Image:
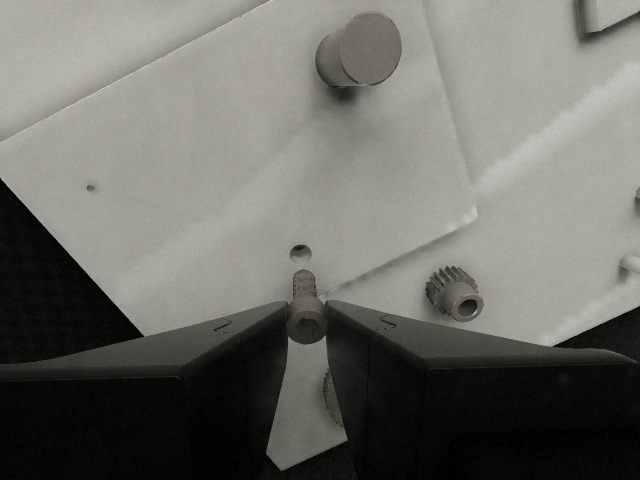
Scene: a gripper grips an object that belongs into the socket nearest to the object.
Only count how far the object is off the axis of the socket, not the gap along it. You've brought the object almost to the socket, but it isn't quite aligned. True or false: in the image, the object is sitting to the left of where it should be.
True
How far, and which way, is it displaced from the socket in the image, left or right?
1 mm left
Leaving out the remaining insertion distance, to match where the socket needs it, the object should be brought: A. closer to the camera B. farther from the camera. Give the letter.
A
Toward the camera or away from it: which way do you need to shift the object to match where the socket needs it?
Toward
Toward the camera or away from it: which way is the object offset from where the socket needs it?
Away
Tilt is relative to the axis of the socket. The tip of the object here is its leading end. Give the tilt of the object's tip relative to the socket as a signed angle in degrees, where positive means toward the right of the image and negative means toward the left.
+4°
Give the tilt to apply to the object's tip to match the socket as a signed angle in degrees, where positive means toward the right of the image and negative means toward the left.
-4°
